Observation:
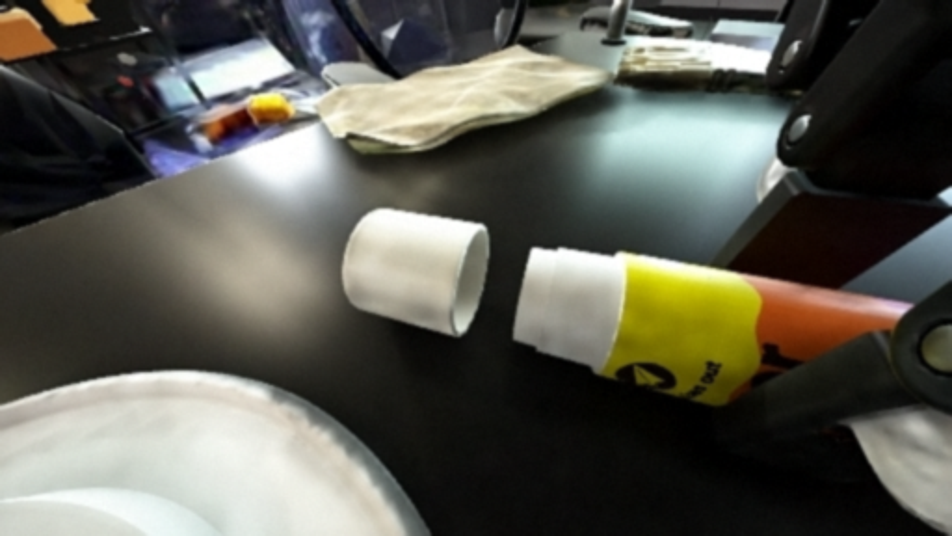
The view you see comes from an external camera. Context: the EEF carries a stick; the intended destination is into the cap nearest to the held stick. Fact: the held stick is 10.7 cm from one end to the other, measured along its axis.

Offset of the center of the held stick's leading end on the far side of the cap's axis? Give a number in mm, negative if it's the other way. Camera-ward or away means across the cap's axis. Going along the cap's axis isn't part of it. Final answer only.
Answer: 0
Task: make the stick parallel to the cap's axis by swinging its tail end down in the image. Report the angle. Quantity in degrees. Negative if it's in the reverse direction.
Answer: 0
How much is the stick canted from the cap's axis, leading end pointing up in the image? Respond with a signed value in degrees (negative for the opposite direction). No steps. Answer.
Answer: 0
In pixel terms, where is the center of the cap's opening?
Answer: (472, 280)
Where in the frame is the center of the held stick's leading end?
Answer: (521, 293)
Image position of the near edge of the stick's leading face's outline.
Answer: (518, 292)
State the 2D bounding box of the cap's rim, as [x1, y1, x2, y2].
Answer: [453, 229, 487, 332]
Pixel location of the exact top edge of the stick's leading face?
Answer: (531, 247)
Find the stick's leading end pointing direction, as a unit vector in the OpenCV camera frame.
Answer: [-0.95, -0.20, 0.23]
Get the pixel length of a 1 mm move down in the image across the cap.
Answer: 3.7
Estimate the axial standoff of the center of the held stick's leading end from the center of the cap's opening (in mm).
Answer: 13
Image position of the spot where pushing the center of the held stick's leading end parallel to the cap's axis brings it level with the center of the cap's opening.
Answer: (472, 281)
